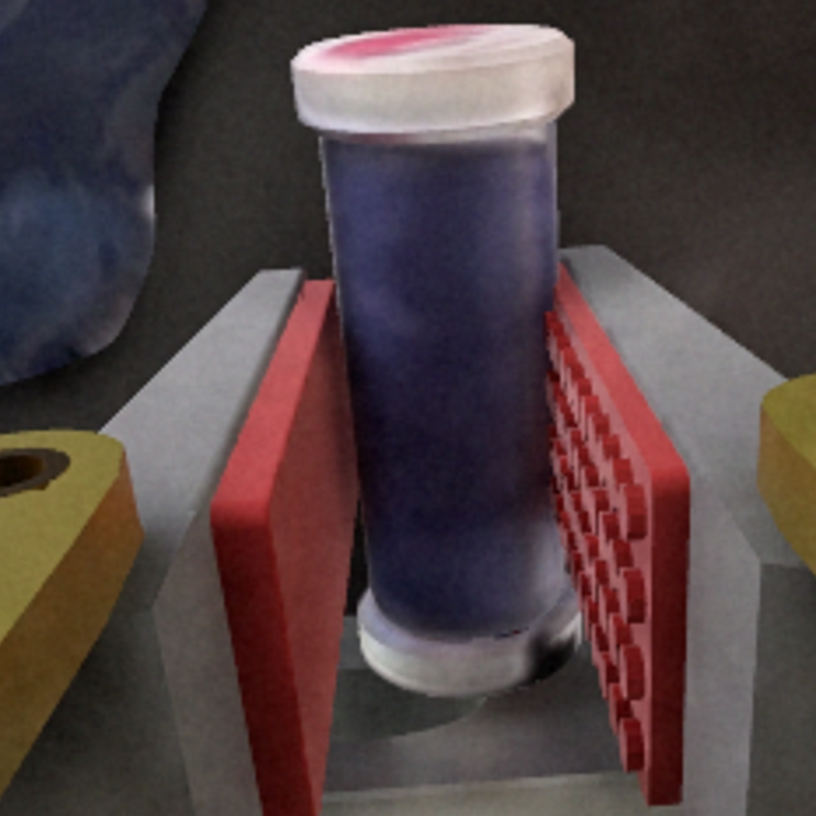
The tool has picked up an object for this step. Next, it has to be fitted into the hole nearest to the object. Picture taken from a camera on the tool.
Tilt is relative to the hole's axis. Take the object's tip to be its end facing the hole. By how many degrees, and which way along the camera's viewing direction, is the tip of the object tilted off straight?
22.6° away from the camera
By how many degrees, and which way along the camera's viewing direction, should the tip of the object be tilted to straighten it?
22.6° toward the camera
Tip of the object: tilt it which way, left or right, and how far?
1.6° to the left
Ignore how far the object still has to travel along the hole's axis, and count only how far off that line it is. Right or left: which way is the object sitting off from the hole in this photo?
right
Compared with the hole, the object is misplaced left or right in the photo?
Right
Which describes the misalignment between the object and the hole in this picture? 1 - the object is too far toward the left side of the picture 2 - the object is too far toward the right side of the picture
2
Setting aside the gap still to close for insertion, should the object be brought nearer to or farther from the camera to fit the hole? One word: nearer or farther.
nearer
